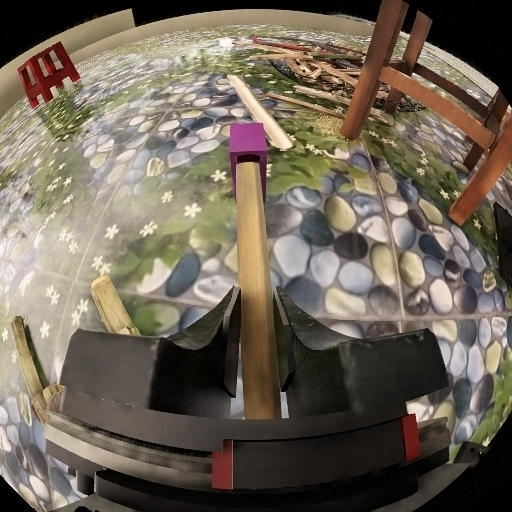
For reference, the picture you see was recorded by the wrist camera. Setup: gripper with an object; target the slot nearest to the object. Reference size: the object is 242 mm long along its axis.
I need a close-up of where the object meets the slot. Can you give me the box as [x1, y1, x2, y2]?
[190, 120, 300, 230]
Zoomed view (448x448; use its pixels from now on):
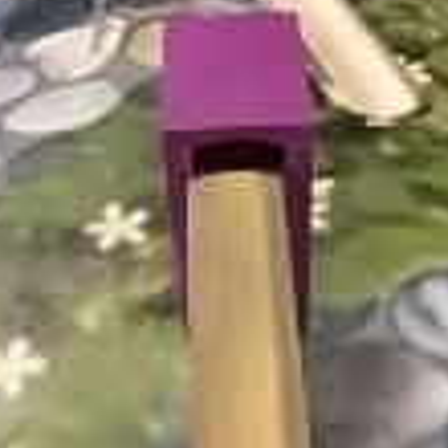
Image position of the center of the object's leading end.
[234, 182]
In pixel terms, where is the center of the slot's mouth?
[237, 154]
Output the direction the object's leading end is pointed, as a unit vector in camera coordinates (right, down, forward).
[-0.06, -0.89, 0.46]
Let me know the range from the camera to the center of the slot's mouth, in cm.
24.0 cm
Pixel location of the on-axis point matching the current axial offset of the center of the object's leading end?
[239, 194]
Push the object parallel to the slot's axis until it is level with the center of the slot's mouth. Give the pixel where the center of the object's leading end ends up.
[232, 142]
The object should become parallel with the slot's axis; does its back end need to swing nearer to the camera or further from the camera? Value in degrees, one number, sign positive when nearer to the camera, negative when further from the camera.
0
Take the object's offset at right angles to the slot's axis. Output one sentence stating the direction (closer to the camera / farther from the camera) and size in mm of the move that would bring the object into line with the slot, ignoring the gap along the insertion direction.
Move it 4 mm farther from the camera.
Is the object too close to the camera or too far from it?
Too close
